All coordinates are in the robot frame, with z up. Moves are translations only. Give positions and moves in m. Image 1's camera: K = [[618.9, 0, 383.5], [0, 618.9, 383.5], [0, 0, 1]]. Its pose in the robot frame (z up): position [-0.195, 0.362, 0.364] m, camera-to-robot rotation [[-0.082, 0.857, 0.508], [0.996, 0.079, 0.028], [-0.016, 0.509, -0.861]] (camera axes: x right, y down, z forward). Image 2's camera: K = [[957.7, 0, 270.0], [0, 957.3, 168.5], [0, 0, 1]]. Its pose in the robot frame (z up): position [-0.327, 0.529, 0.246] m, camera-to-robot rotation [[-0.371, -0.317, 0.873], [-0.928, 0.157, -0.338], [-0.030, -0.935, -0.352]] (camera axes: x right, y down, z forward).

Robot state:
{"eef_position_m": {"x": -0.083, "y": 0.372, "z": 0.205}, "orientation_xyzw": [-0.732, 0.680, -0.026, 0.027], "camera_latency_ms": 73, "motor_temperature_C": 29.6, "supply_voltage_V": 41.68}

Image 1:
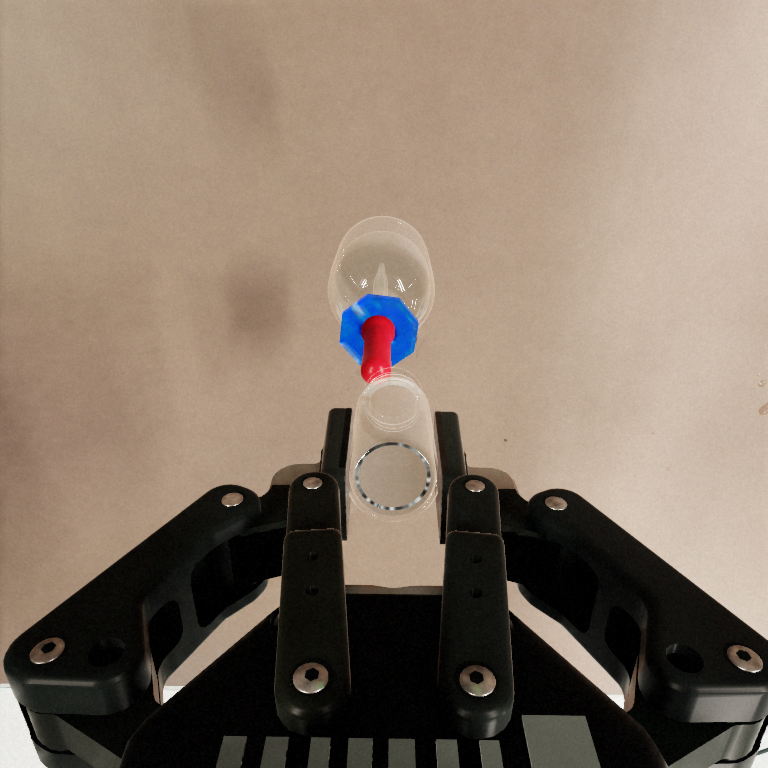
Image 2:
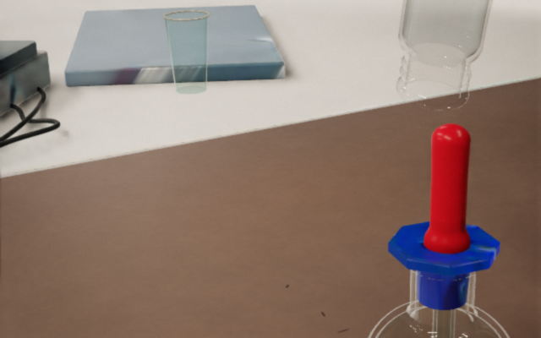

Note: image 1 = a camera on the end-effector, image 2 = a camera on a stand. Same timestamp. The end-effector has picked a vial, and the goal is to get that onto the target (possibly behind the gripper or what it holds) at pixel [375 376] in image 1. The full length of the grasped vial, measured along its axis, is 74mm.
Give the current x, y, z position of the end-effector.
{"x": -0.083, "y": 0.372, "z": 0.205}
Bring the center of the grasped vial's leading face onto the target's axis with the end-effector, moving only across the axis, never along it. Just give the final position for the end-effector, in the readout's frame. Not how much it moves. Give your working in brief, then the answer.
Now at {"x": -0.083, "y": 0.372, "z": 0.205}
Move by {"x": -0.001, "y": -0.007, "z": 0.000}
x: -0.083 - 0.001 = -0.084
y: 0.372 - 0.007 = 0.365
z: 0.205 + 0.000 = 0.205
Final answer: {"x": -0.084, "y": 0.365, "z": 0.205}
